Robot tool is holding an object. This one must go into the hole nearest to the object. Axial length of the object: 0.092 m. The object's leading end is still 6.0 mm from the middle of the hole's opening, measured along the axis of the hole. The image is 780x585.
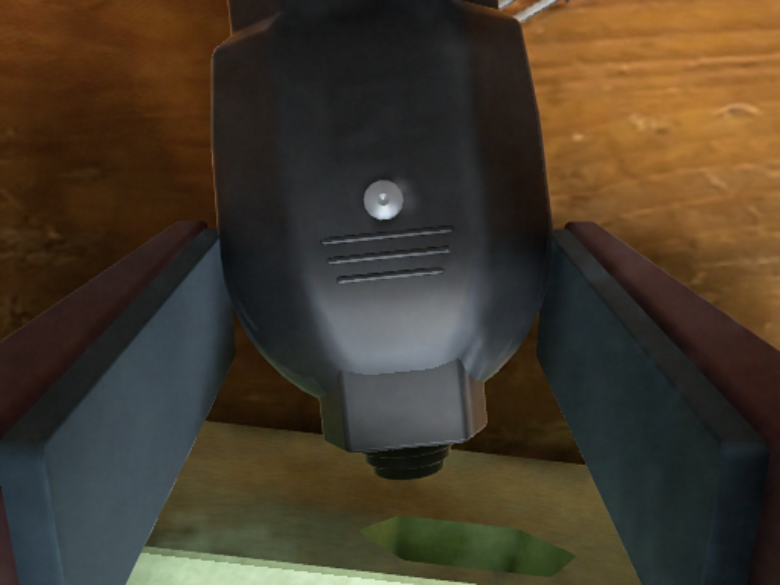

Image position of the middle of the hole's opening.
(467, 542)

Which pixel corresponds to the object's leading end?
(409, 470)

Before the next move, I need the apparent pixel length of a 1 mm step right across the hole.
8.2

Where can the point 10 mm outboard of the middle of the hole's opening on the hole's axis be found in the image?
(476, 460)

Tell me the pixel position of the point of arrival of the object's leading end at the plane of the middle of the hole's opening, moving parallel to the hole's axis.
(404, 513)

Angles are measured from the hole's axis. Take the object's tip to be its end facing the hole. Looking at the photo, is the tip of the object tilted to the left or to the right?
To the right.

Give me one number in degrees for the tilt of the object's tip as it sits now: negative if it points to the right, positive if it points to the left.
-12°

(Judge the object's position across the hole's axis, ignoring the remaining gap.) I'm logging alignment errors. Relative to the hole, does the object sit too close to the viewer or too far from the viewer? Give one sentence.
It sits too far from the viewer.

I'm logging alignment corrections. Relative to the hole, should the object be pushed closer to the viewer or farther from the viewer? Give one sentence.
It should be pushed closer to the viewer.

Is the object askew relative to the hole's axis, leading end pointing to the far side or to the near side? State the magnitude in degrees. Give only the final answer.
7° to the far side
